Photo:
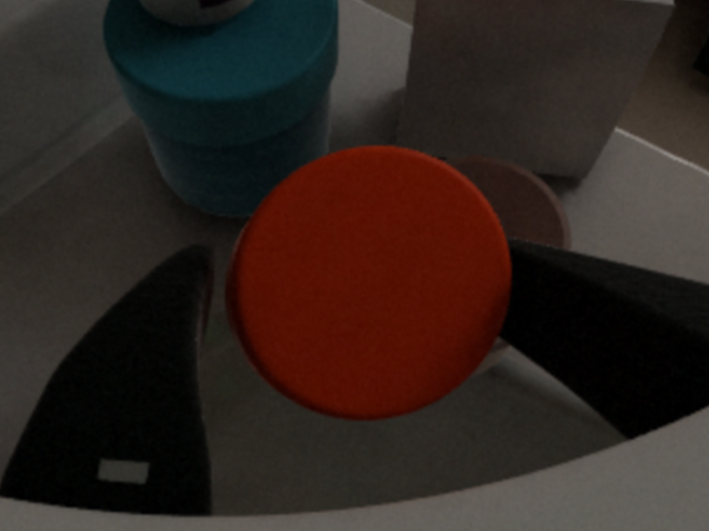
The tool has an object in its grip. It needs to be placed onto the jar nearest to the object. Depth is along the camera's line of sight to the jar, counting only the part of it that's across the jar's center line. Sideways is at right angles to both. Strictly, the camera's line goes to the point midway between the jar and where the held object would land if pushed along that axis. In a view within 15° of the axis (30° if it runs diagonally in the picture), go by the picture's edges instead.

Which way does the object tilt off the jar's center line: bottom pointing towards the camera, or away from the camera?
away

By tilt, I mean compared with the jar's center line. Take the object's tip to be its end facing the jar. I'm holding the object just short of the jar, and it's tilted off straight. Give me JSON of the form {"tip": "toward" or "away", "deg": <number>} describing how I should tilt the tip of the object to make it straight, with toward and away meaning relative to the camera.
{"tip": "toward", "deg": 11}

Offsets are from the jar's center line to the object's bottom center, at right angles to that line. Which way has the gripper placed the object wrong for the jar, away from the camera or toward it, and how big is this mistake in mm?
Toward the camera, 27.2 mm.

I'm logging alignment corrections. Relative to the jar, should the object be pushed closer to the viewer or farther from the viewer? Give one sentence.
It should be pushed farther from the viewer.

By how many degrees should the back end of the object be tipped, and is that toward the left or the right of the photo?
17°, toward the left.

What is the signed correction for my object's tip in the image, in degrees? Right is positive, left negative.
17°
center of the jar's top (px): (475, 240)
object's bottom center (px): (357, 286)
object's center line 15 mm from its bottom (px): (377, 281)
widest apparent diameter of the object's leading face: 257 px
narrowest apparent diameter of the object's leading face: 242 px
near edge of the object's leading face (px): (294, 400)
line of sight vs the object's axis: 15°
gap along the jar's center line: 18.6 mm
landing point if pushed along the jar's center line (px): (352, 311)
